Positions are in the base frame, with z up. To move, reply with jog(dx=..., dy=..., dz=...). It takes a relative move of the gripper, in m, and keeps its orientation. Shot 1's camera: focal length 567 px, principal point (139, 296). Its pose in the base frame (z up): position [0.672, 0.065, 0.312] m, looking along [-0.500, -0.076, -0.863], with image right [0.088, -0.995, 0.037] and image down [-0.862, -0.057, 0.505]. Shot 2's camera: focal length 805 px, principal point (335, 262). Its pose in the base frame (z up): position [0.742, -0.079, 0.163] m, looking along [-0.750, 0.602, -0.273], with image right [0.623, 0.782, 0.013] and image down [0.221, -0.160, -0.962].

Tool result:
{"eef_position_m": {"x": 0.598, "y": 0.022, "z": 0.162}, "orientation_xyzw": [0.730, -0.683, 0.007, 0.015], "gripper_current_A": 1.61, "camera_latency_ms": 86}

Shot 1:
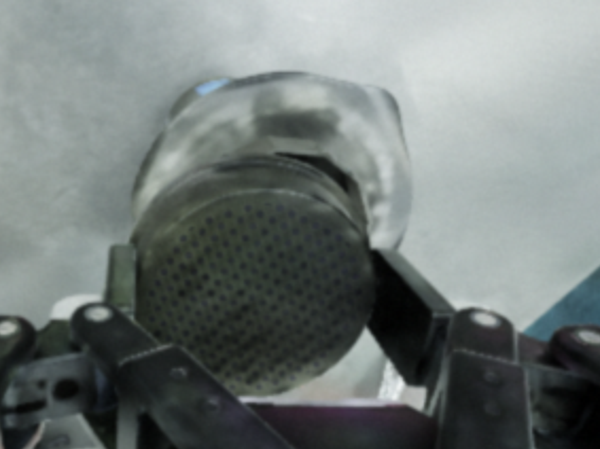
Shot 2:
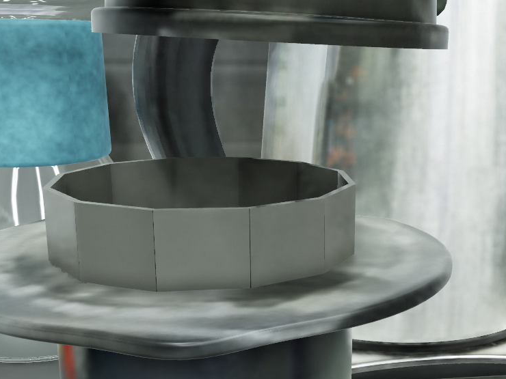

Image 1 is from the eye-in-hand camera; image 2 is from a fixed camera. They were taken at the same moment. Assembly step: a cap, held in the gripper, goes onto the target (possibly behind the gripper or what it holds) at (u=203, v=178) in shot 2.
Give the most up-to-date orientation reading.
[0.730, -0.683, 0.007, 0.015]
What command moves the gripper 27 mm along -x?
jog(dx=-0.027, dy=0.000, dz=0.000)
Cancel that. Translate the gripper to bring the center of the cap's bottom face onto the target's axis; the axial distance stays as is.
jog(dx=0.001, dy=-0.018, dz=0.000)
